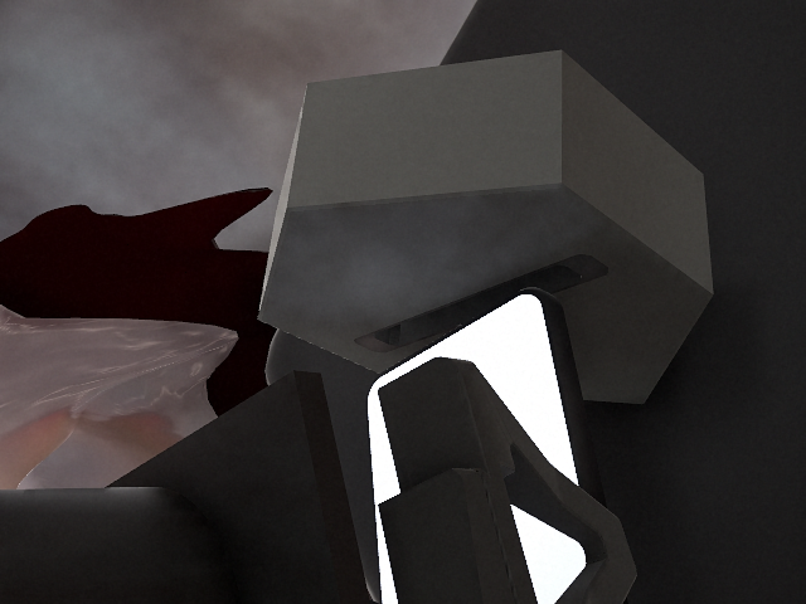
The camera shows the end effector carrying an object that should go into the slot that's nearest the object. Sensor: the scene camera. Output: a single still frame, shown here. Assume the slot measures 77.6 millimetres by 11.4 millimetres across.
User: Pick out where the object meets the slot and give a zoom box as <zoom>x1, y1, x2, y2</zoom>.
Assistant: <zoom>280, 120, 640, 480</zoom>
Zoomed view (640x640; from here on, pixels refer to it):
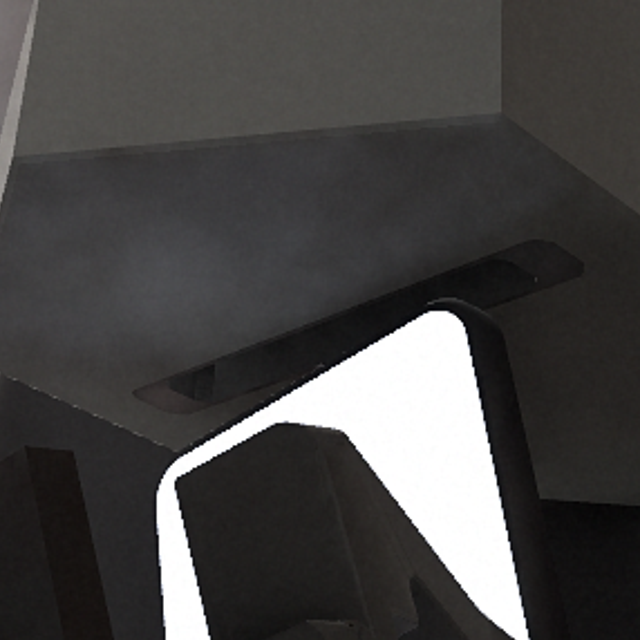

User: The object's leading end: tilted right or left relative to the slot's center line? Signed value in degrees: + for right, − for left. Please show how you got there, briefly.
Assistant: Leading end at (309, 383)
10 mm back along its center line: (316, 435)
If it were straight, that would be at (306, 437)
The difference has a component of 10.3 px right
At about 6.03 px/mm, that's 10.3 / 6.03 = 1.7 mm
Its tail end leans asin(1.7 / 10) = 10° that way, so its leading end points left
So: -10

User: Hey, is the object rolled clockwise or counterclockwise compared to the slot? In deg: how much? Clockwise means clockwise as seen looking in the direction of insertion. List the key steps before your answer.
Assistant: Across its leading end, its midline runs from (178, 460) to (459, 295)
Matched to the slot, that would run from (178, 460) to (460, 295)
So it's rolled about 0°
So: 0°

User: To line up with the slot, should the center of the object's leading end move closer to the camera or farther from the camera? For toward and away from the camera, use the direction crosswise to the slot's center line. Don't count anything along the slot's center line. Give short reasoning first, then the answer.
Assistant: Leading end at (309, 383), slot at (337, 338)
Gap along the axis ≈ 8.0 mm
Pushed straight in, it lands at (312, 341)
Its miss has a component of 4.9 px farther from the camera
Scale that way ≈ 2.65 px/mm
Offset = 4.9 / 2.65 = 1.8 mm
So: closer

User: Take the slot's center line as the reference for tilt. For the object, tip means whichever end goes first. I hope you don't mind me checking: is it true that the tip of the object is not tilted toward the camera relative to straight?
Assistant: Yes

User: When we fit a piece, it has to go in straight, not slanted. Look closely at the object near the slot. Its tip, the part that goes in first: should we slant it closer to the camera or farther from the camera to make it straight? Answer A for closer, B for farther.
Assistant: A

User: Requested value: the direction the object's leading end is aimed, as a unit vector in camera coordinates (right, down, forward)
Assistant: [-0.09, -0.83, 0.55]

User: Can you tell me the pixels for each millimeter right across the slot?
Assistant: 5.9

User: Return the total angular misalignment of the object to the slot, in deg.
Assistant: 11
